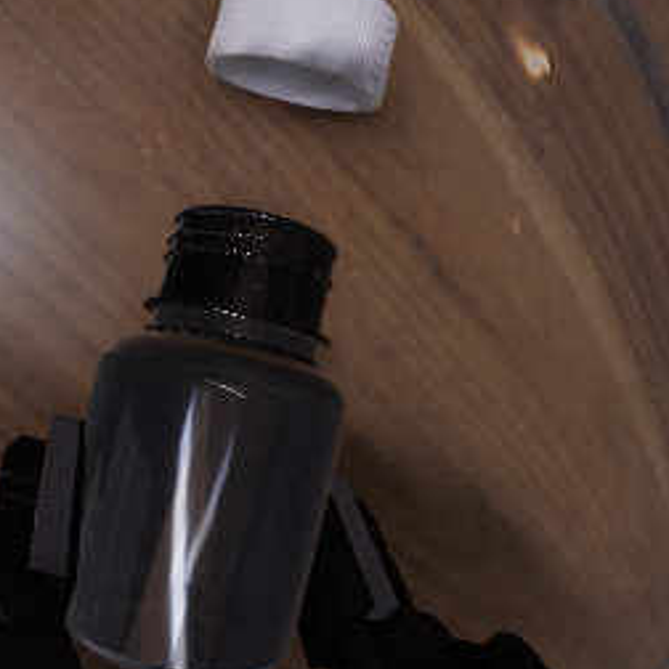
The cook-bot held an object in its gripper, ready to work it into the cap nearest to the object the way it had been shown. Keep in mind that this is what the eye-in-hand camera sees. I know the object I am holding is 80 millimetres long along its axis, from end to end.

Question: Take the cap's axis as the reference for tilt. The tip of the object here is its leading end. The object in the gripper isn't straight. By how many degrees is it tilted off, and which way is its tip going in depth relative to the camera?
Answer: 18.2°, tip away from the camera
